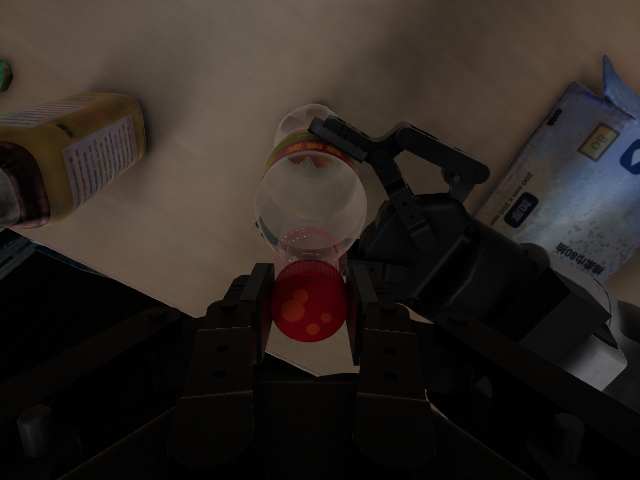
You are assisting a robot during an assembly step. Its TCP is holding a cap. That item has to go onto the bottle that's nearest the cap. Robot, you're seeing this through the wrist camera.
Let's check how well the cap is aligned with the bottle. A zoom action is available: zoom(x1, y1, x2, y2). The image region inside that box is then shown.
zoom(250, 220, 380, 350)
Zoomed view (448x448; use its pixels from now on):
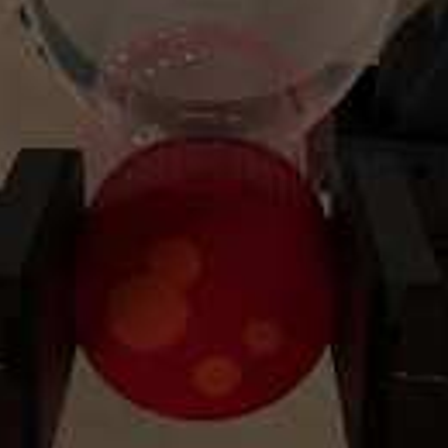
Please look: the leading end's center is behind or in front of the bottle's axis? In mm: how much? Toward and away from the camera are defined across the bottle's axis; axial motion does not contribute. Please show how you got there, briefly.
Leading end at (205, 248), bottle at (206, 201)
Gap along the axis ≈ 6.6 mm
Pushed straight on, it lands at (205, 217)
Its miss has a component of 15.7 px away from the viewer
Scale that way ≈ 6.9 px/mm
Offset = 15.7 / 6.9 = 2.3 mm
=> Behind, 2.3 mm
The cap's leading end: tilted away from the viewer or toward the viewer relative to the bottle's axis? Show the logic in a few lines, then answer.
If it were straight, the cap would be seen about 35° from end-on
It's seen about 23° from end-on
Its back end leans 35 - 23 = 12° toward the viewer, so its leading end points away from the viewer
=> Away
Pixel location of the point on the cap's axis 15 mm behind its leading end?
(205, 305)
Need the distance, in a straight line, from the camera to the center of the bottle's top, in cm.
16.9 cm
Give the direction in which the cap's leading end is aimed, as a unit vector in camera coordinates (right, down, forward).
[-0.02, -0.28, 0.96]
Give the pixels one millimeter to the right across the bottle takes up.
8.3
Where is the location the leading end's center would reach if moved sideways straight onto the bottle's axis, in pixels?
(206, 232)
